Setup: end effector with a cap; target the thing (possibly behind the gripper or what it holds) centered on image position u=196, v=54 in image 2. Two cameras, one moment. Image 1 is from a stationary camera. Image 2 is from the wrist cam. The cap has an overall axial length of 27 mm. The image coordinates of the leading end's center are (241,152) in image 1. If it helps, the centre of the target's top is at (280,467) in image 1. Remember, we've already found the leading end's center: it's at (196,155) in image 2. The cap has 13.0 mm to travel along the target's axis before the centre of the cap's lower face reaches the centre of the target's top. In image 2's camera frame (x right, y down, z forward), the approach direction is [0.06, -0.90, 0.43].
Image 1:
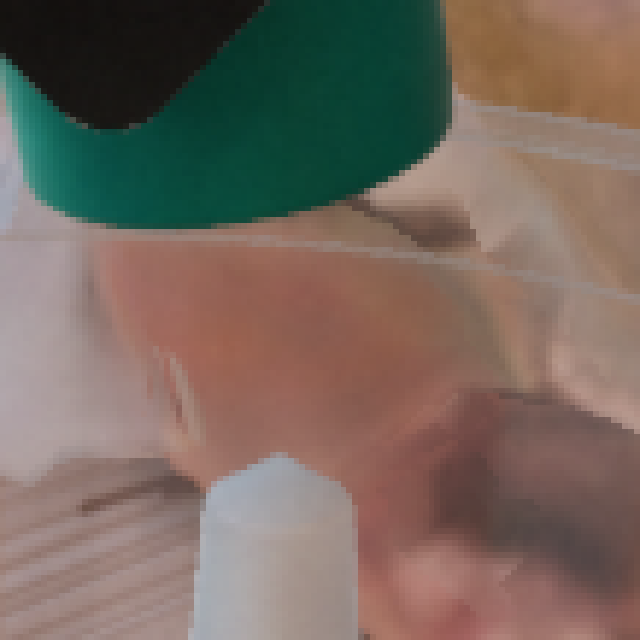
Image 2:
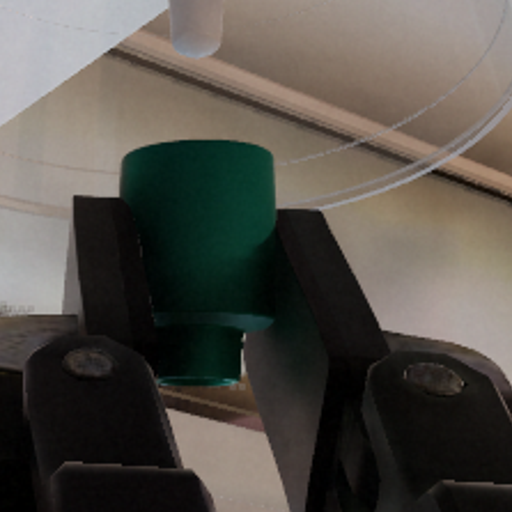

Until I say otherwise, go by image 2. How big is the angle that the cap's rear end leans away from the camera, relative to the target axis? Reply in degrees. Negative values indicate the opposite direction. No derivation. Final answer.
11
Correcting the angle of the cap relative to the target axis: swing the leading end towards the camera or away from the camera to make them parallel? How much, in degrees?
Away, 11 degrees
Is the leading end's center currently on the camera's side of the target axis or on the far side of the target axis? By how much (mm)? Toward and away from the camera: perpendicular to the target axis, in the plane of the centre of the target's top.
Far side, 1.9 mm
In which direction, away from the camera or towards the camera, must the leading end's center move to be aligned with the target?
Towards
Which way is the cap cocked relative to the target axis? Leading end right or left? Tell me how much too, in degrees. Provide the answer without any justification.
Right, 1 degree
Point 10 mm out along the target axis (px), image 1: (287,228)
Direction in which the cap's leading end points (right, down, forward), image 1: [0.17, 0.89, 0.42]
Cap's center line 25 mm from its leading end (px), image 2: (194,363)
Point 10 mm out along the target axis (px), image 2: (195,126)
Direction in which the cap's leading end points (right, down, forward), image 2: [0.04, -0.97, 0.24]
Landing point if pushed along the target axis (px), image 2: (196,62)
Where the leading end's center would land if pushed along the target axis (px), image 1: (233,466)
